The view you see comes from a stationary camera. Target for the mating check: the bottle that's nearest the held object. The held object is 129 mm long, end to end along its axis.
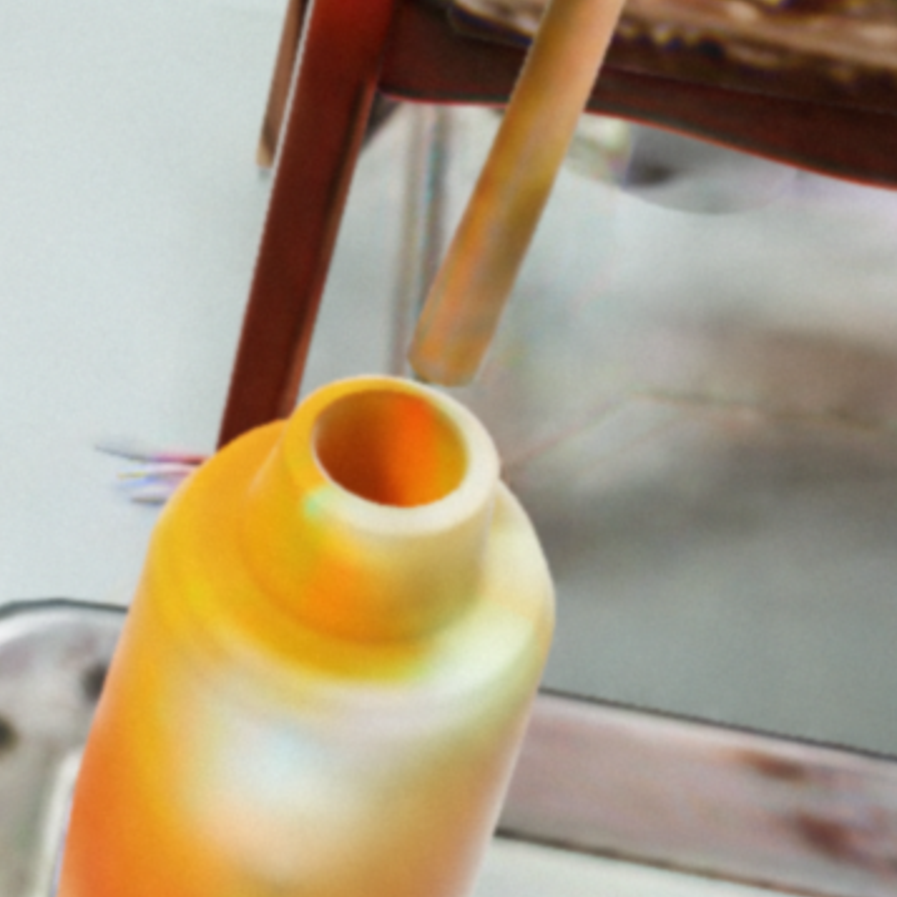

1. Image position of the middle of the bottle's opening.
(391, 448)
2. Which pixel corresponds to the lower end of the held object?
(441, 367)
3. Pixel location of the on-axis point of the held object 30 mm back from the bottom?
(532, 114)
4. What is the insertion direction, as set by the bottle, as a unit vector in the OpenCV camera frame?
[-0.10, 0.68, 0.73]
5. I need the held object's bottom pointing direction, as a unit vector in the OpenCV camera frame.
[-0.12, 0.67, 0.74]
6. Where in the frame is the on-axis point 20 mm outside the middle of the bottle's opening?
(437, 297)
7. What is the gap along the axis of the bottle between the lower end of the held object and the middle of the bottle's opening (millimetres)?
12.6 mm
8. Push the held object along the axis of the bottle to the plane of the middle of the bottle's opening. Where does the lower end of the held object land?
(412, 460)
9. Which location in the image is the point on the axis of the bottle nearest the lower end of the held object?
(419, 356)
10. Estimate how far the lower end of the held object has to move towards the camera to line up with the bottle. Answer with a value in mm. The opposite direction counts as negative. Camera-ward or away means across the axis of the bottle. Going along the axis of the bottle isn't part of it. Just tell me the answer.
-0.6
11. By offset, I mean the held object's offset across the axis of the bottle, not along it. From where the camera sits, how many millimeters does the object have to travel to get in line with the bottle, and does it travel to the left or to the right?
2.1 mm, to the left
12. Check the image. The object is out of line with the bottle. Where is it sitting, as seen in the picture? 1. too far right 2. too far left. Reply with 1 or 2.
1
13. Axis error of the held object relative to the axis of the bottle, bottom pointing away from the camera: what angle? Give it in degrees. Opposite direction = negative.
0
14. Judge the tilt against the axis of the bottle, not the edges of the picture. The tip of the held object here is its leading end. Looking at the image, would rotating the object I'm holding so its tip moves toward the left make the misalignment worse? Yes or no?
Yes
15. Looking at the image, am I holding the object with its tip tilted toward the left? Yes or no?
Yes
